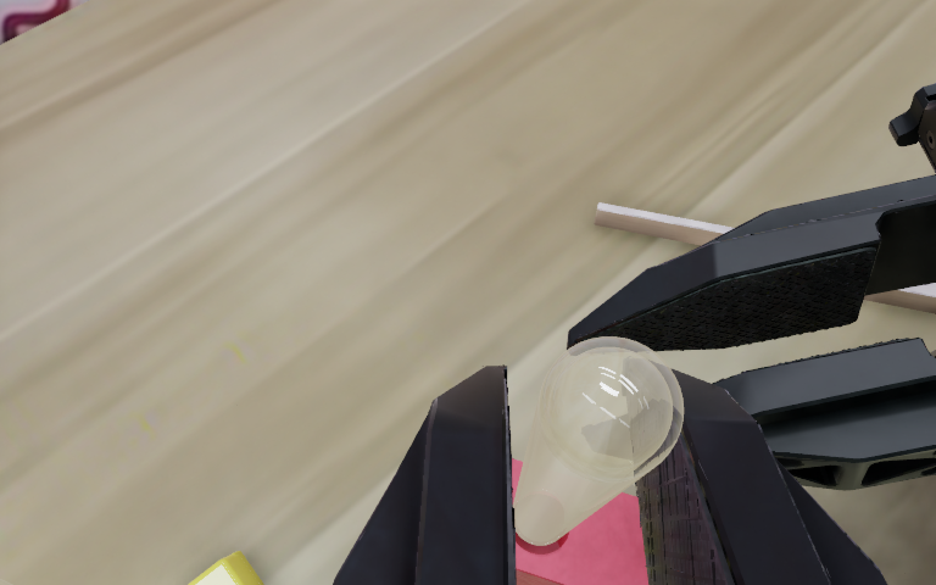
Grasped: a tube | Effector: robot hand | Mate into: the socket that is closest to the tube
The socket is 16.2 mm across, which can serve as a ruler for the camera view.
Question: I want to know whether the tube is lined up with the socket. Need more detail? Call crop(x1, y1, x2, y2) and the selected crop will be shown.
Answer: crop(480, 375, 690, 585)
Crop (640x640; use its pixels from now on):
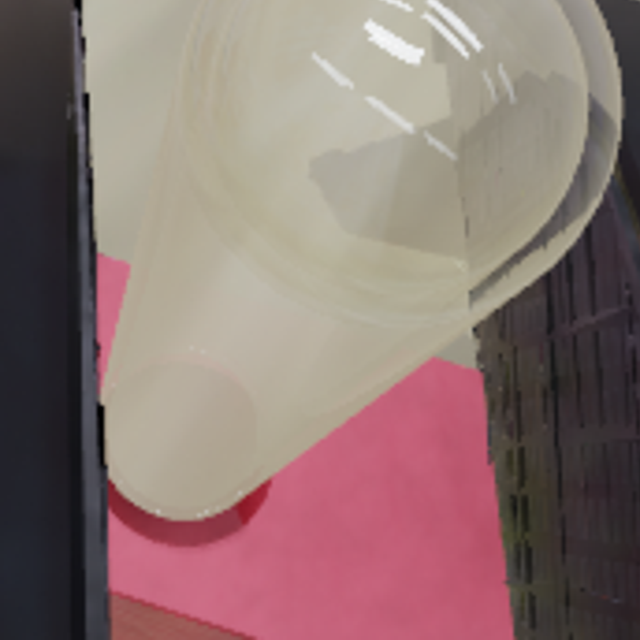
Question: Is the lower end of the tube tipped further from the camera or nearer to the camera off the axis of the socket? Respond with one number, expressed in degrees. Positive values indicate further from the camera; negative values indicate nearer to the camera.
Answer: 13
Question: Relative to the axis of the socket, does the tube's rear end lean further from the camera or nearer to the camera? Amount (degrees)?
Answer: Nearer, 13 deg
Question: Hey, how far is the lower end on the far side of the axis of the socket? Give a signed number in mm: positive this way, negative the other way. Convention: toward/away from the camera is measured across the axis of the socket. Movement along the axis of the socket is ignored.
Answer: 0.6
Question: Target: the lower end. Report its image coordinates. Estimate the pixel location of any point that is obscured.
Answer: (182, 429)
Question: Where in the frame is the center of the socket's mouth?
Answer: (181, 452)
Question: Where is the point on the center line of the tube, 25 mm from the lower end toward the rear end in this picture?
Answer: (197, 406)
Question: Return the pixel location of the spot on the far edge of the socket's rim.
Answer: (200, 364)
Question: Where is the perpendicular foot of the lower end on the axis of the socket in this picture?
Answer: (185, 437)
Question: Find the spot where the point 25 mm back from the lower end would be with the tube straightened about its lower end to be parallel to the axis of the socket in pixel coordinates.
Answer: (203, 330)
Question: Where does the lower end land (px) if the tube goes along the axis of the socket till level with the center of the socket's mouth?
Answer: (178, 445)
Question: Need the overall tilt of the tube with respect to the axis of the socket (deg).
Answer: 13 deg
